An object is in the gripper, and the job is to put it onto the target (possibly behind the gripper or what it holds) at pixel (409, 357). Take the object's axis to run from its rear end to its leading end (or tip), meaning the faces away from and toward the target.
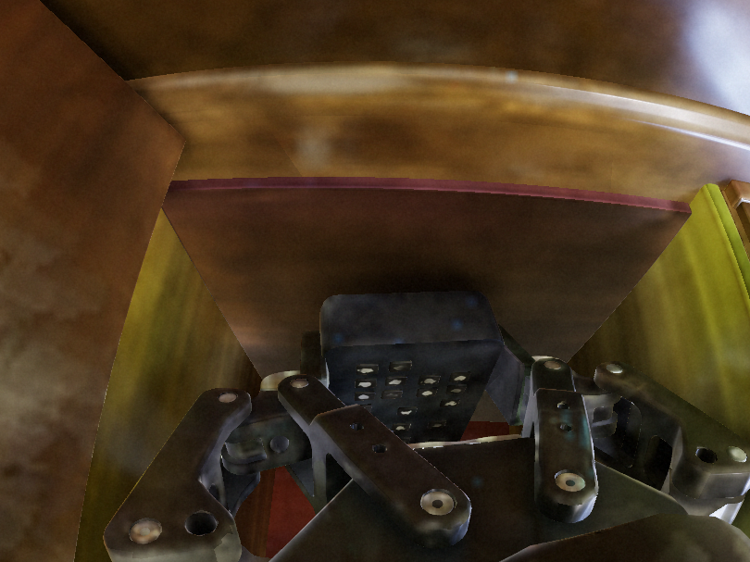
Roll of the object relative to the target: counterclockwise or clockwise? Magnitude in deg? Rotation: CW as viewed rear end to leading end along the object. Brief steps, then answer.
Across its leading end, its midline runs from (323, 400) to (448, 393)
Matched to the target, that would run from (323, 402) to (449, 390)
So it's rolled about 5° clockwise
So: clockwise, 5°
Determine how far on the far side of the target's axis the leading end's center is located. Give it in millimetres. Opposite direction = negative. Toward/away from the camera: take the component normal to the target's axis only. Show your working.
Leading end at (387, 397), target at (409, 357)
Gap along the axis ≈ 23.1 mm
Pushed straight on, it lands at (389, 348)
Its miss has a component of 9.0 px toward the camera
Scale that way ≈ 0.82 px/mm
Offset = 9.0 / 0.82 = 11.0 mm
So: -11.0
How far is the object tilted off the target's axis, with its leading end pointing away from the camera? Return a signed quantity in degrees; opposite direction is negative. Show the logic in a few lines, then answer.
If it were straight, the object would be seen about 73° from end-on
It's seen about 59° from end-on
Its rear end leans 73 - 59 = 14° toward the camera, so its leading end points away from the camera
So: 14
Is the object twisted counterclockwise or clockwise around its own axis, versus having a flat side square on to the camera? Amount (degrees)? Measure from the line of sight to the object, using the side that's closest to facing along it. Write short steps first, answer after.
Across its leading end, its midline runs from (323, 400) to (448, 393)
Square to the camera, that would run from (324, 406) to (449, 387)
So it's rolled about 10° clockwise
So: clockwise, 10°
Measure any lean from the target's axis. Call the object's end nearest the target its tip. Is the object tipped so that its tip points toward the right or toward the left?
Its tip points toward the left.
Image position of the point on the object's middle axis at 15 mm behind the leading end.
(391, 427)
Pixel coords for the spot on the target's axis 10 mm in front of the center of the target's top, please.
(408, 377)
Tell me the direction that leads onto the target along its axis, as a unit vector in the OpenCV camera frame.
[0.09, -0.88, 0.46]
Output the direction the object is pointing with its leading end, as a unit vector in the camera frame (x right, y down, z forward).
[-0.04, -0.73, 0.68]
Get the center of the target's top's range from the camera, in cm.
22.8 cm
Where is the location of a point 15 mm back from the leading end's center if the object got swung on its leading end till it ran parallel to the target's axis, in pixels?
(385, 430)
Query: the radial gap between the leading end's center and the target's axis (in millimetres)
14.5 mm
